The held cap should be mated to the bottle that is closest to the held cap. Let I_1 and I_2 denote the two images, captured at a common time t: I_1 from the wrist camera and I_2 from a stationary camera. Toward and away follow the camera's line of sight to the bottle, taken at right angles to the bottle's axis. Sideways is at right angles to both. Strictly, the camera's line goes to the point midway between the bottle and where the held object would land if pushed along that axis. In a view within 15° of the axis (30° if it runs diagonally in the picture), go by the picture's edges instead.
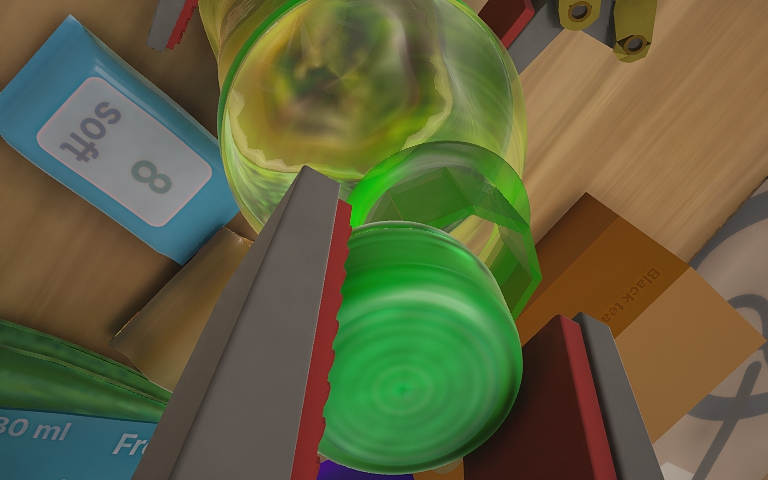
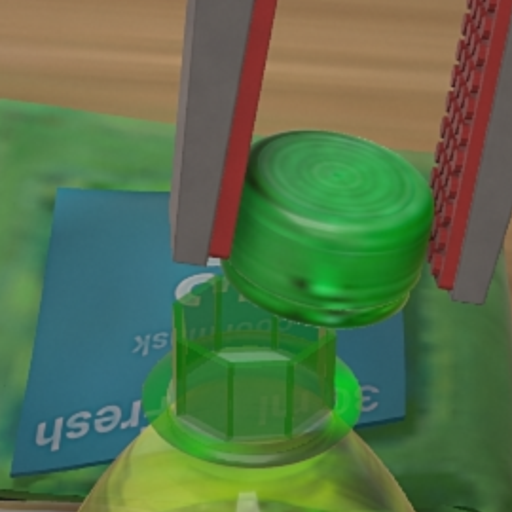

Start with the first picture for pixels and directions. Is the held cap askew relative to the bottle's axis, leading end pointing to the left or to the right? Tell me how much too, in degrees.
7° right
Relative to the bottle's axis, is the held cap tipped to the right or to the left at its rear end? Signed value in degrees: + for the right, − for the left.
-7
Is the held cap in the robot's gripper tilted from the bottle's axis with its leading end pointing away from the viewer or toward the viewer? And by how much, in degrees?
6° away
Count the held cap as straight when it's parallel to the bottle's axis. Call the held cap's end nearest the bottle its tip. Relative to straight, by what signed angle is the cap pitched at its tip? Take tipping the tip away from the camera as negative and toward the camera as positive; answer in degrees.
-6°
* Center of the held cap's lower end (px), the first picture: x=390, y=312
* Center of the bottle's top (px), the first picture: x=462, y=282
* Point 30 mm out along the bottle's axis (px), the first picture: x=549, y=428
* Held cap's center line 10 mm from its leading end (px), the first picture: x=397, y=354
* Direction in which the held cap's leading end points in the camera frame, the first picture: [-0.07, -0.44, 0.89]
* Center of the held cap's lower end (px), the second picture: x=314, y=274
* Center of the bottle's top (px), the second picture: x=254, y=319
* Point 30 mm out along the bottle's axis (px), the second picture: x=258, y=143
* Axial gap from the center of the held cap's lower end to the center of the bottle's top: 3.0 mm
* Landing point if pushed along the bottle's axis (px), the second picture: x=314, y=291
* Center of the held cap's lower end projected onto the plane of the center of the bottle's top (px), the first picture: x=385, y=300
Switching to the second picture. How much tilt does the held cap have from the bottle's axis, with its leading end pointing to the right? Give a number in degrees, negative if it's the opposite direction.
-9
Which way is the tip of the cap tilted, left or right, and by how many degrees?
Left, 9 degrees
